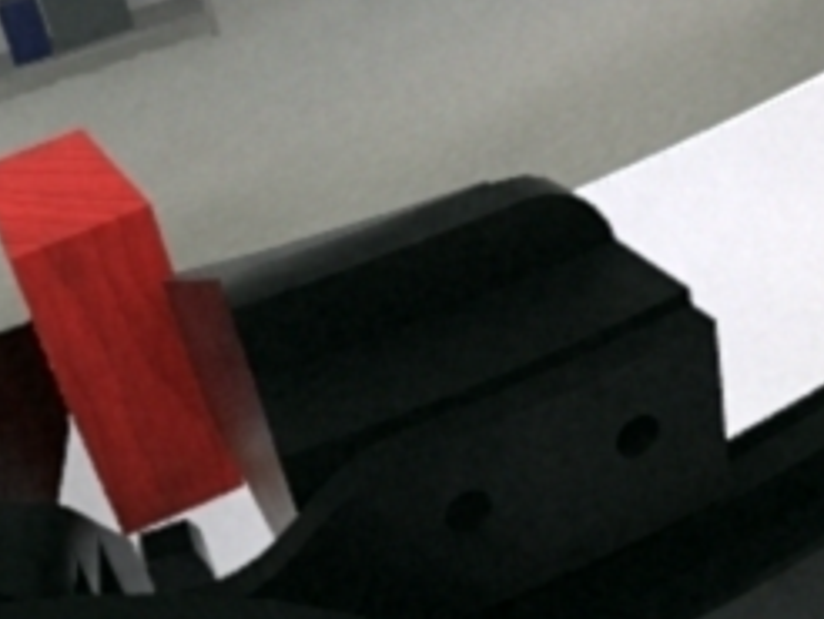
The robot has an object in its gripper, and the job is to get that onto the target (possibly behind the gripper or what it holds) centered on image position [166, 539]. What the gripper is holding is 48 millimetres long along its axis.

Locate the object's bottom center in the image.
x=147, y=444

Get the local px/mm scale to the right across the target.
5.8

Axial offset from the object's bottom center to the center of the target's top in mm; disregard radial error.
21.6 mm

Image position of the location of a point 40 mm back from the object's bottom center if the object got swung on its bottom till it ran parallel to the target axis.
x=69, y=235

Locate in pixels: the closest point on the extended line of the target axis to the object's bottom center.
x=130, y=450

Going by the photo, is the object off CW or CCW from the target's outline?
It's off 13° CCW.

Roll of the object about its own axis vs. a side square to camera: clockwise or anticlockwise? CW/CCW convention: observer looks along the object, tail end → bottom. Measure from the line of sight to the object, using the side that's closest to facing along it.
anticlockwise

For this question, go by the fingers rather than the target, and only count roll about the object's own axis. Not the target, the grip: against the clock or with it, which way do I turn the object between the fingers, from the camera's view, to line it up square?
with

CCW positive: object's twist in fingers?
+12°

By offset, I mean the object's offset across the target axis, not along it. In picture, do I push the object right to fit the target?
No

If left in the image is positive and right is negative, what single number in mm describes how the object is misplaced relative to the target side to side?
-2.9 mm
